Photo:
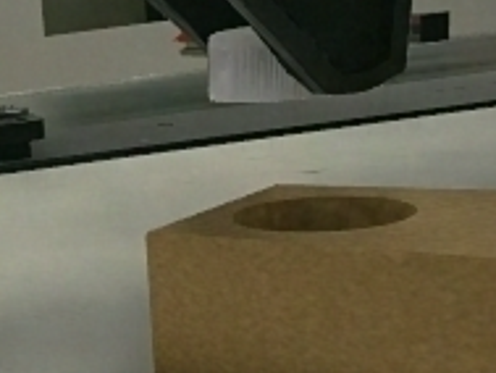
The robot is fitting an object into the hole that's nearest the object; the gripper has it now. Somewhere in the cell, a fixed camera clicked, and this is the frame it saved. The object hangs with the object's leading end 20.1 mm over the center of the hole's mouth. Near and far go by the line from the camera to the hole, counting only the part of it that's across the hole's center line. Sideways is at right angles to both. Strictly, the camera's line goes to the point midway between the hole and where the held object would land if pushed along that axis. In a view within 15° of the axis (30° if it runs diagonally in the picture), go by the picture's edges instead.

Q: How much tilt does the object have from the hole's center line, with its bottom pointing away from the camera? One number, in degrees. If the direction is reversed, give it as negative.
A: 1

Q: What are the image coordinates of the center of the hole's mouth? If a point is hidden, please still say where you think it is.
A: (320,212)

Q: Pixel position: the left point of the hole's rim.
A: (231,216)

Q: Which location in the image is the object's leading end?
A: (293,90)

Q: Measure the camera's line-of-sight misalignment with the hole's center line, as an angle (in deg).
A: 78°

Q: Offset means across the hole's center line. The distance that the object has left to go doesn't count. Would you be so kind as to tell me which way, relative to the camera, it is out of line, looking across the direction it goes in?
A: Away from the camera

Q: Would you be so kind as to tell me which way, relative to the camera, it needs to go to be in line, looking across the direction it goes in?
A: Toward the camera
